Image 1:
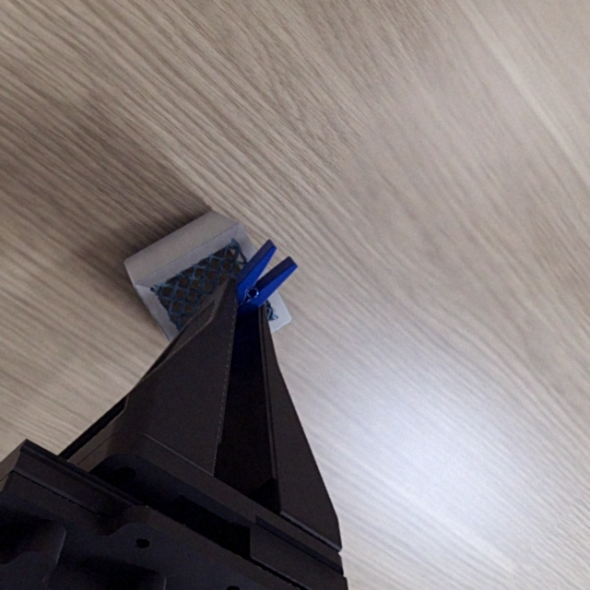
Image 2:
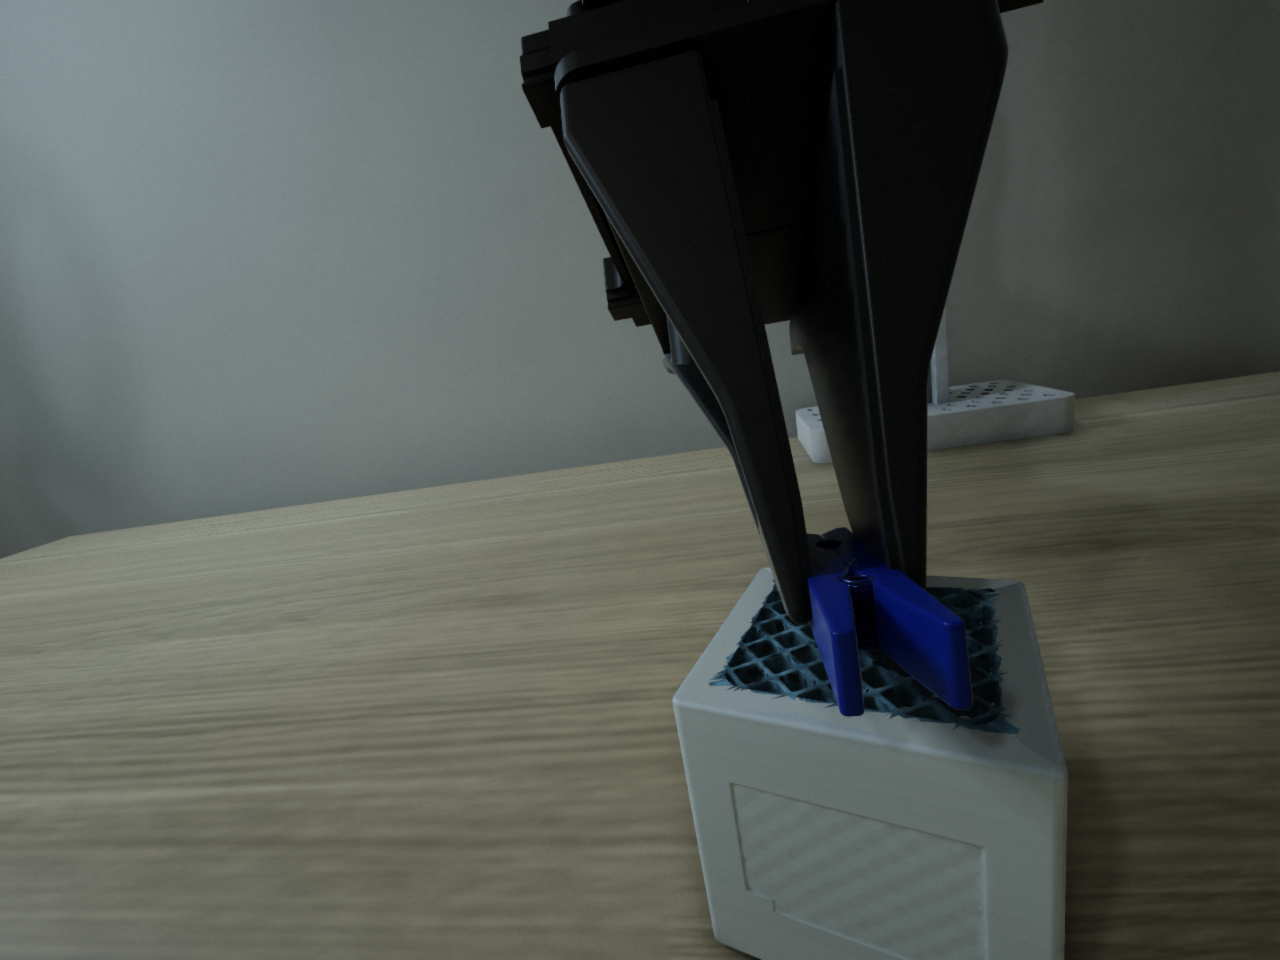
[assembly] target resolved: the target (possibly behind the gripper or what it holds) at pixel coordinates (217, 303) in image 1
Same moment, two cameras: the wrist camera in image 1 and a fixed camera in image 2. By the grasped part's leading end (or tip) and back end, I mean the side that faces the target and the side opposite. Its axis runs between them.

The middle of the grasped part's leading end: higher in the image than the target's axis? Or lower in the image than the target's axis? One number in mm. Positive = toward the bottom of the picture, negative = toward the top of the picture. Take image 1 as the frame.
-2

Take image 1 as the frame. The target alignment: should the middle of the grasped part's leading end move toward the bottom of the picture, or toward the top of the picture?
down

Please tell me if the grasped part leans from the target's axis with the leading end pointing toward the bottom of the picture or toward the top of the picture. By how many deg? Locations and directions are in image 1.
7.4 deg up

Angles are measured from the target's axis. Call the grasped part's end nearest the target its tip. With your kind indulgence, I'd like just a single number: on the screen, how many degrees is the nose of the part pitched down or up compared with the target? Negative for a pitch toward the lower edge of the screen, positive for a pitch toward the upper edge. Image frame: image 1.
+7.4°

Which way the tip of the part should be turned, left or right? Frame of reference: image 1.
It should be turned to the left.
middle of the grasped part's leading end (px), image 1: (234, 299)
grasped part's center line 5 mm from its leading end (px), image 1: (236, 306)
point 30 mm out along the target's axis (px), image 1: (242, 330)
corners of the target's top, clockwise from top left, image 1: (131, 284), (241, 220), (293, 320), (194, 382)
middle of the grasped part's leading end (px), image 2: (849, 625)
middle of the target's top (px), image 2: (861, 635)
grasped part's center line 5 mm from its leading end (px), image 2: (845, 586)
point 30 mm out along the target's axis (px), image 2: (843, 412)
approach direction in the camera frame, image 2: [0.17, 0.96, 0.24]
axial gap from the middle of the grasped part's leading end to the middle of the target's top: 4 mm
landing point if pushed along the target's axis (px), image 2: (852, 654)
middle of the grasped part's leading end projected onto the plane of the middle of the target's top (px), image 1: (230, 296)

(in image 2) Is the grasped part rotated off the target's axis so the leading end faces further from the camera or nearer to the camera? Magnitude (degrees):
9.9 deg nearer

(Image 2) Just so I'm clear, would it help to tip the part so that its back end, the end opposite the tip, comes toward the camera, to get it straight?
Yes
